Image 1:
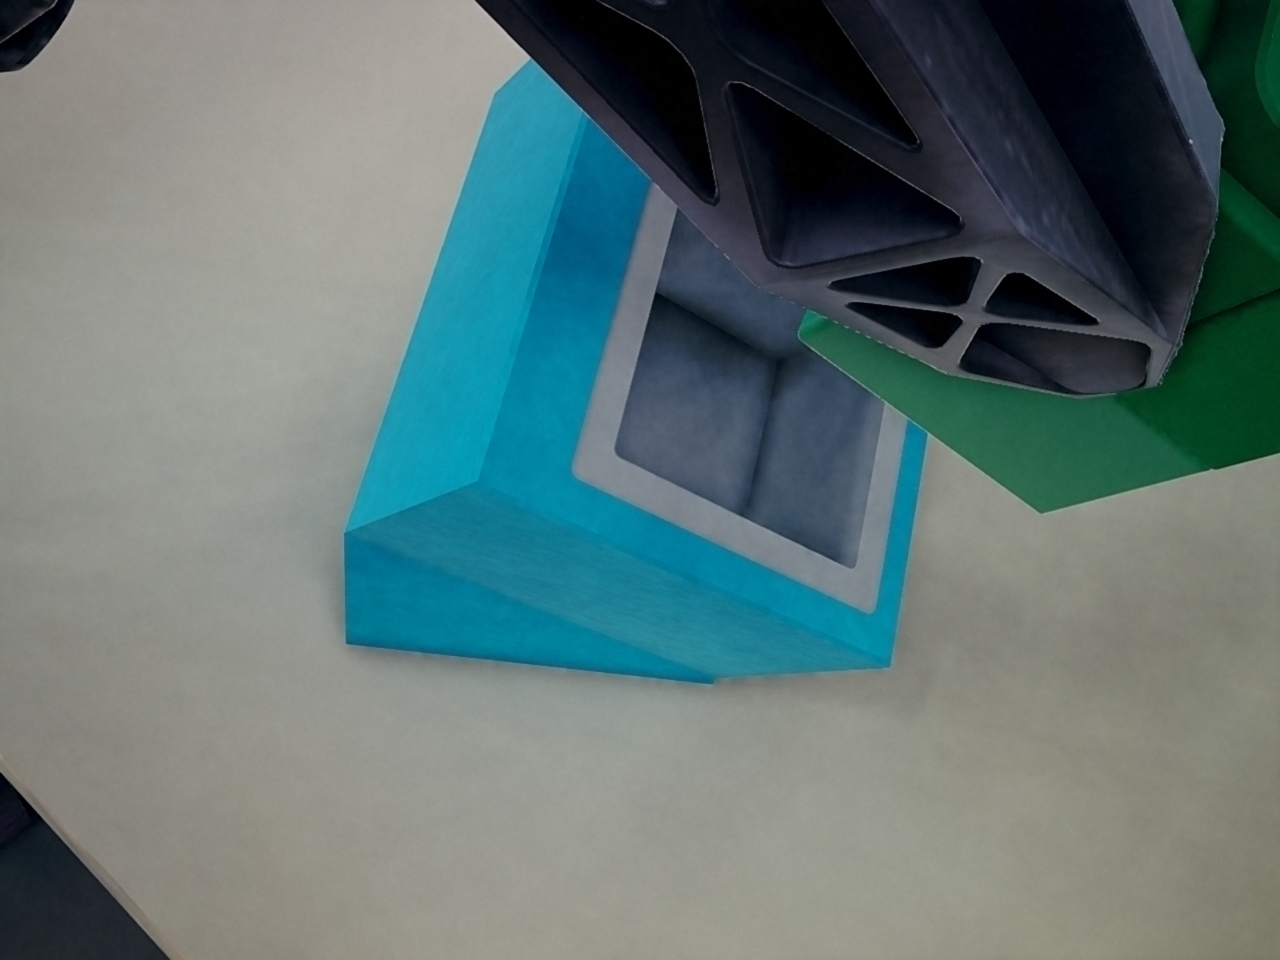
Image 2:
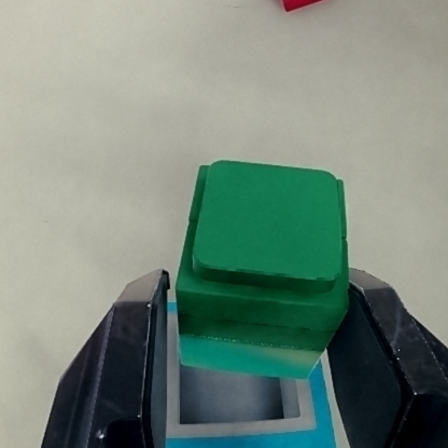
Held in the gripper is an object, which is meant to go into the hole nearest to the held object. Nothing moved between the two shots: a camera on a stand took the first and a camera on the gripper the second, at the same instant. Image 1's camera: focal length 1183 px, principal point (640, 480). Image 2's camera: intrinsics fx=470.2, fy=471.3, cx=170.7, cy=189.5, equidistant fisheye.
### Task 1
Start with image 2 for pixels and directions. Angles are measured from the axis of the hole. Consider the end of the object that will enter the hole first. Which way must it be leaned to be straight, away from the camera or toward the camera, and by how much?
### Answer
Toward the camera, 7°
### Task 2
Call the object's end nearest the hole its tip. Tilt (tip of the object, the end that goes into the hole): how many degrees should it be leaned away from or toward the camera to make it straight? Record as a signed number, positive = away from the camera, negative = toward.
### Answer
-7°
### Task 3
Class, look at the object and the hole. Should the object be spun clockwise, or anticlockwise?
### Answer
anticlockwise
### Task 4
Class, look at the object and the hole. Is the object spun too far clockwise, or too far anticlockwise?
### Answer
clockwise
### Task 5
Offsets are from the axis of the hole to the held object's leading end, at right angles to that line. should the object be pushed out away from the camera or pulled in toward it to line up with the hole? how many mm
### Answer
pushed out away from the camera, 1.5 mm
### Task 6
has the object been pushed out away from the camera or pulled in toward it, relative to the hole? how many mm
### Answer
pulled in toward the camera, 1.5 mm
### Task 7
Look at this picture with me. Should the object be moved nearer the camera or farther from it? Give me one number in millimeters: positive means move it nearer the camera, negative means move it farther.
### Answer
-1.5 mm
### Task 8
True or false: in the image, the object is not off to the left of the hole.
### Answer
True
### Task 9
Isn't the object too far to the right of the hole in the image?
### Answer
Yes
